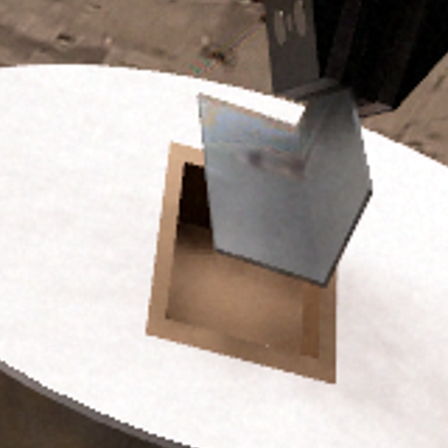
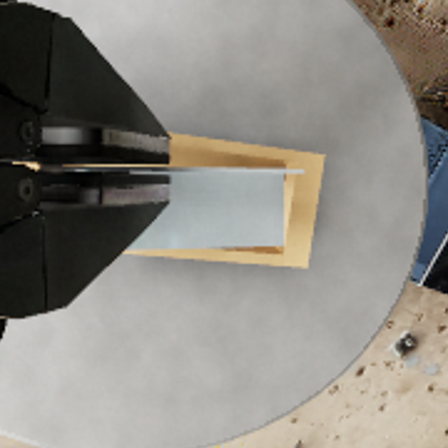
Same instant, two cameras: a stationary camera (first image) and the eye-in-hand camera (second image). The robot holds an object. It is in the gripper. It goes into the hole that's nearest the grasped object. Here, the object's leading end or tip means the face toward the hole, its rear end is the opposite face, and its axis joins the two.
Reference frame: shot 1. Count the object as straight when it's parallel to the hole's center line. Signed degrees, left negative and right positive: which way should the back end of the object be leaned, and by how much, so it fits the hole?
-7°

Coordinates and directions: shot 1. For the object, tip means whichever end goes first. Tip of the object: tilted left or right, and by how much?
Left by 7°

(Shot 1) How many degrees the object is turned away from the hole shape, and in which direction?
7° counterclockwise

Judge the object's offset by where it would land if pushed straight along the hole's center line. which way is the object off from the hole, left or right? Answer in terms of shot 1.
left

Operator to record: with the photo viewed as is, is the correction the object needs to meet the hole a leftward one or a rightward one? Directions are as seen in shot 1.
Rightward

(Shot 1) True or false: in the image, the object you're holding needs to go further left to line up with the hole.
False

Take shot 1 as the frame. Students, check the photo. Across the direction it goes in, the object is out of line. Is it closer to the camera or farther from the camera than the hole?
Farther
